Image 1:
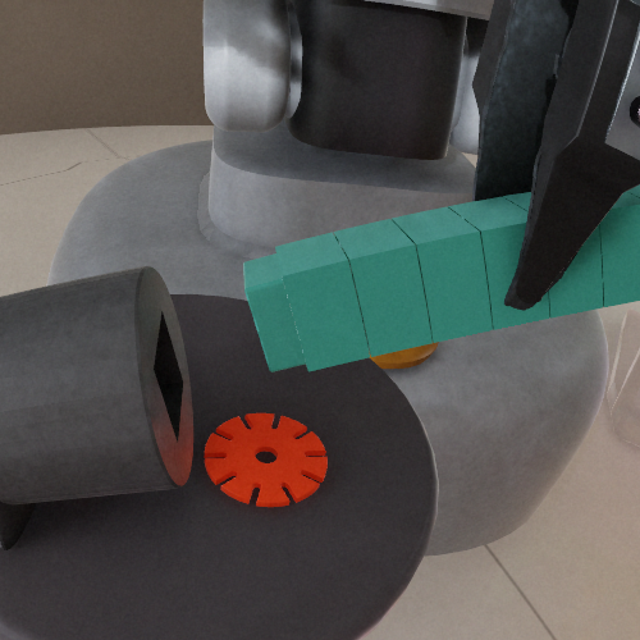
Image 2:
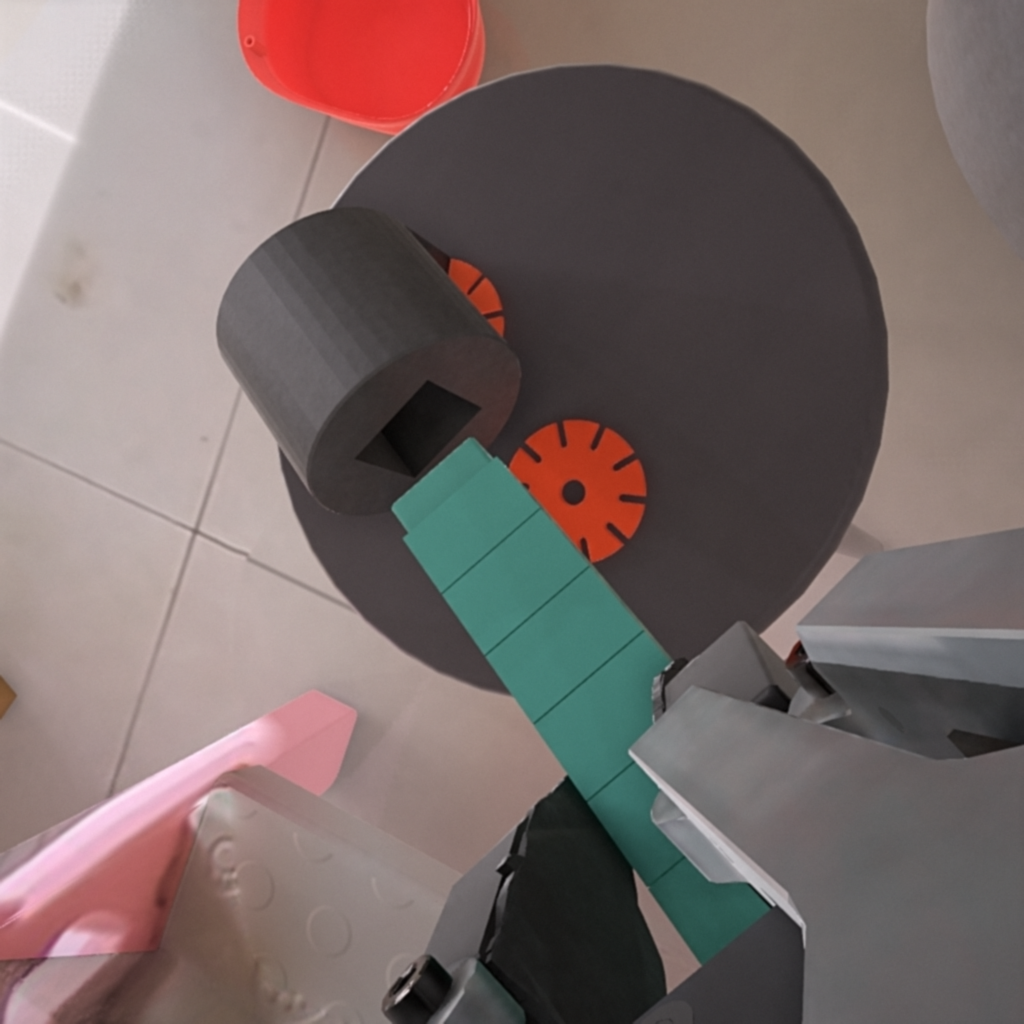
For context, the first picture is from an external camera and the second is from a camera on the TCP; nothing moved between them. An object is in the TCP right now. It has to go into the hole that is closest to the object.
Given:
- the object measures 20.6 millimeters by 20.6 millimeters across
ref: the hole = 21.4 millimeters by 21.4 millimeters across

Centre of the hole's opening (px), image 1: (170, 376)
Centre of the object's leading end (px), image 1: (256, 315)
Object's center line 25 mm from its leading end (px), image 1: (373, 286)
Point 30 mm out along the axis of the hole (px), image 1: (305, 358)
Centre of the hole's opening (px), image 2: (420, 432)
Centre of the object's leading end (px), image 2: (453, 491)
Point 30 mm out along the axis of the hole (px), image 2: (504, 541)
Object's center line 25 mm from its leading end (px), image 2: (530, 590)
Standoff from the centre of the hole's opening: 21.0 mm
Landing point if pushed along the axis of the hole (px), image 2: (393, 412)
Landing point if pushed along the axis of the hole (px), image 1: (157, 329)

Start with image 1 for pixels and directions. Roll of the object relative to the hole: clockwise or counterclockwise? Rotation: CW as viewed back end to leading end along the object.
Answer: Clockwise

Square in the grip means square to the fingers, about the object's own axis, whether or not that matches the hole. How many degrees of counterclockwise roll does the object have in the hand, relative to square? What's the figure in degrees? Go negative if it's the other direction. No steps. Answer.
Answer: -7

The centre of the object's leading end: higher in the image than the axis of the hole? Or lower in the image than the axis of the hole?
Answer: Higher

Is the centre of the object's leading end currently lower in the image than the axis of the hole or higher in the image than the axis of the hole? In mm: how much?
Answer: Higher, 10.3 mm

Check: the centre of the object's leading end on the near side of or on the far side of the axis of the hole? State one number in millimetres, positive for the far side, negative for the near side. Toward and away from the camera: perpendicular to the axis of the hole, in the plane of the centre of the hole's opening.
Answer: -5.3

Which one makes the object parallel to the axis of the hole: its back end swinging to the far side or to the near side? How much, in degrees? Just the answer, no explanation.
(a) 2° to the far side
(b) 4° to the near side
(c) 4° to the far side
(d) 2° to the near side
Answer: a

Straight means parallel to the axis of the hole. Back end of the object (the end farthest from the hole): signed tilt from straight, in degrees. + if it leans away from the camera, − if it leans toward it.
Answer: -2°

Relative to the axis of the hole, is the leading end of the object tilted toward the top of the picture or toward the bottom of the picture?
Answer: Down
